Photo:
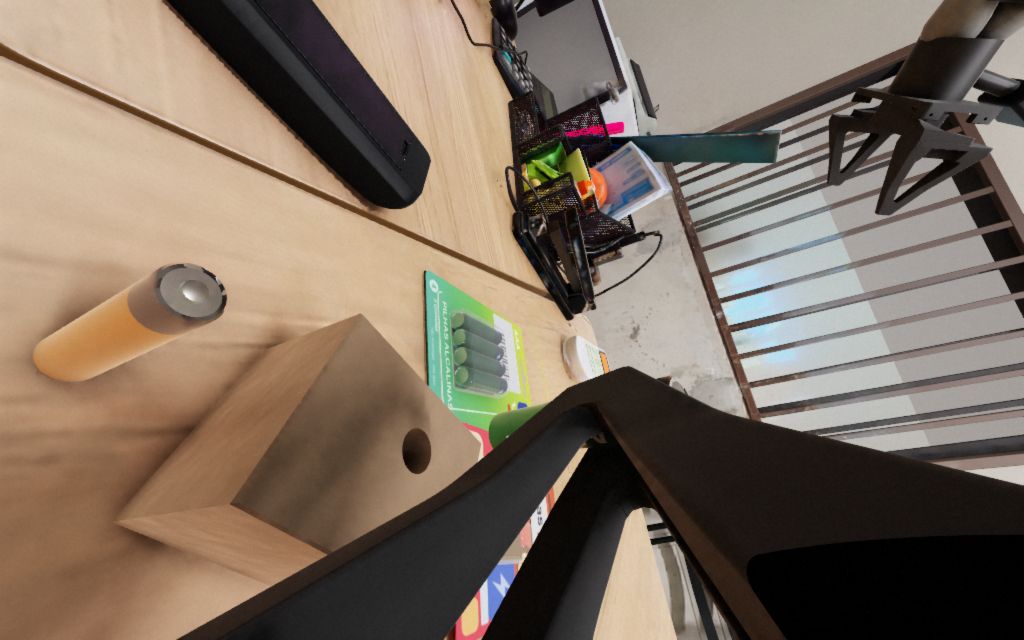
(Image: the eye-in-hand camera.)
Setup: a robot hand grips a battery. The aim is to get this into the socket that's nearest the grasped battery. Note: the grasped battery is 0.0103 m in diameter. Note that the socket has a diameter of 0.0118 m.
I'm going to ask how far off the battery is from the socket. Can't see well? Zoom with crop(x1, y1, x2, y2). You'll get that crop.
crop(380, 370, 540, 530)
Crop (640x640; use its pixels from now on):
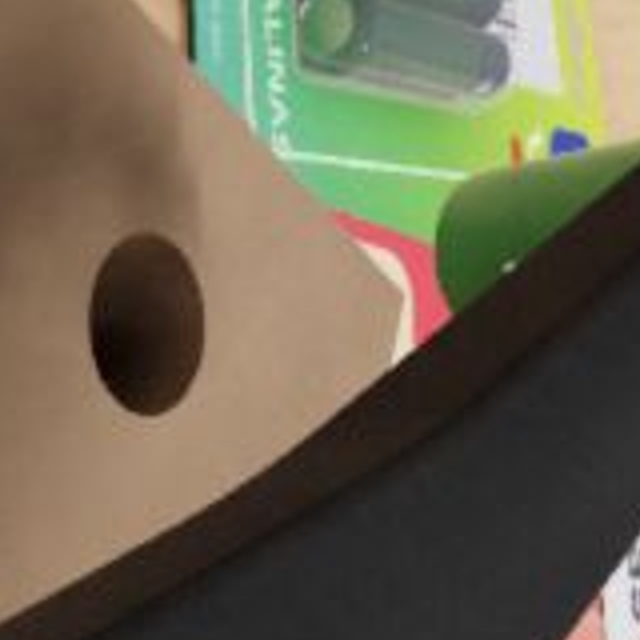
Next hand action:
Tilt the battery's back end 18° to the far side, pivoting on its leading end. Then guide it straight in.
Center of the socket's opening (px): [150, 322]
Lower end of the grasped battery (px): [490, 258]
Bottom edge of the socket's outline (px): [158, 415]
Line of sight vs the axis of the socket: 50°
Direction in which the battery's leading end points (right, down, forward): [-0.72, 0.31, 0.62]
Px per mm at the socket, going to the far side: 9.9
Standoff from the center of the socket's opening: 26 mm
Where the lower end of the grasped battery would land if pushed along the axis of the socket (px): [148, 320]
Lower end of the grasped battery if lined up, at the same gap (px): [491, 260]
